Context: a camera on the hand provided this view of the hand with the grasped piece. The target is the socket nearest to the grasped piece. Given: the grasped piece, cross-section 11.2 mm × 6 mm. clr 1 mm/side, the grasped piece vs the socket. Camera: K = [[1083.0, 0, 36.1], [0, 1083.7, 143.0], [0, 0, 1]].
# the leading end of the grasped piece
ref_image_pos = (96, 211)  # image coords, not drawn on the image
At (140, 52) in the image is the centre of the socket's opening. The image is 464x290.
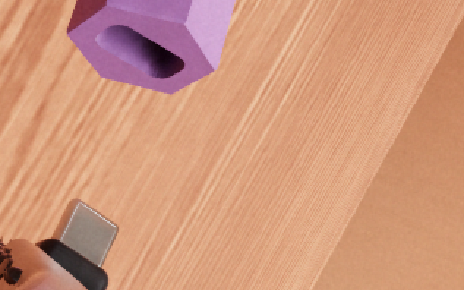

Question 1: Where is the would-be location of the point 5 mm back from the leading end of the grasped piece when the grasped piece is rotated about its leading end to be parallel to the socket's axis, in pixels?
(86, 244)
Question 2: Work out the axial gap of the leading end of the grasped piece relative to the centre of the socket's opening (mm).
25.3
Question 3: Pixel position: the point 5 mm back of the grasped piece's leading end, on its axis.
(81, 242)
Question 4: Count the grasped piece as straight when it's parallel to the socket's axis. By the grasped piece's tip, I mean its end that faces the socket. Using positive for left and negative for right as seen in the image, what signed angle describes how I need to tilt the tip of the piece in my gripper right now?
8.1°
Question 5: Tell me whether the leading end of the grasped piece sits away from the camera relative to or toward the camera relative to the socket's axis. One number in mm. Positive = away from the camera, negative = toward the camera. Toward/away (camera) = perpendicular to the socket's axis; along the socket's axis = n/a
2.1
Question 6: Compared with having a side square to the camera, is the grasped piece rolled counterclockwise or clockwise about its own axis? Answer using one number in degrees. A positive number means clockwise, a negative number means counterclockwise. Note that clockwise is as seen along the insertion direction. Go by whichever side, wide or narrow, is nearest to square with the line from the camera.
21.6
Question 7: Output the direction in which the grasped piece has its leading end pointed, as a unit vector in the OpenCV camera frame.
[0.42, -0.81, 0.40]
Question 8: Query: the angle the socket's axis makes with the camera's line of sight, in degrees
58.1
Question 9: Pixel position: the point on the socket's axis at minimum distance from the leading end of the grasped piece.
(94, 204)
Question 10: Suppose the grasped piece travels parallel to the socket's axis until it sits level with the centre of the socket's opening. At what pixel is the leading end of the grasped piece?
(141, 60)
